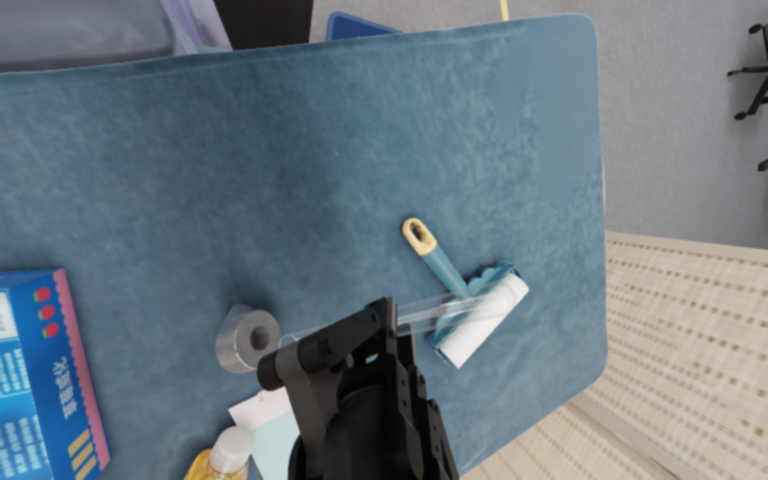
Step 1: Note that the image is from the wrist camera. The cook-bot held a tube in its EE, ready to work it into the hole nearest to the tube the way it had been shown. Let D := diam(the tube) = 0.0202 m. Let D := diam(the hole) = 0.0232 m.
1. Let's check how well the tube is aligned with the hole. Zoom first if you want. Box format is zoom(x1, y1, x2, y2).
zoom(240, 310, 340, 410)
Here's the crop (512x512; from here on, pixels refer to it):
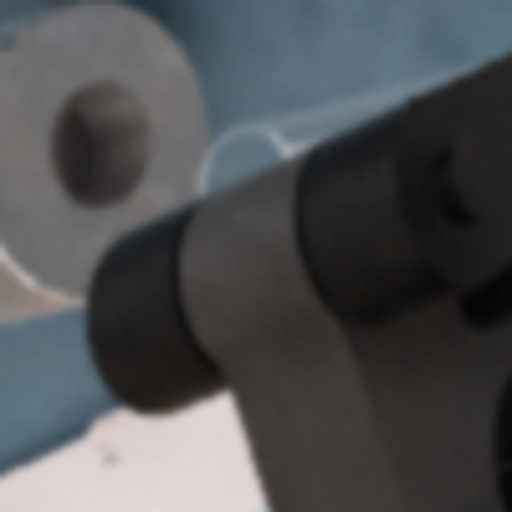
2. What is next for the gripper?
Swing the tube's back end 10 degrees away from the camera, pivoting on its leading end. Move the tube 14 mm up in the image. Then slide it straight in.
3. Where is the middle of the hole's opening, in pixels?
[103, 143]
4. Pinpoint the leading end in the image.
[246, 183]
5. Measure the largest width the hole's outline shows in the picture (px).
128
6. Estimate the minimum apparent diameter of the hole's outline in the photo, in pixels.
100
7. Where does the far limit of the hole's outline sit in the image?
[150, 132]
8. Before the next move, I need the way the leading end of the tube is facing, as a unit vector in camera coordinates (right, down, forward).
[-0.82, 0.34, 0.46]
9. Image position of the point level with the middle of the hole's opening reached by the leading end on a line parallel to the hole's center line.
[108, 218]
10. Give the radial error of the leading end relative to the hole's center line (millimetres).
14
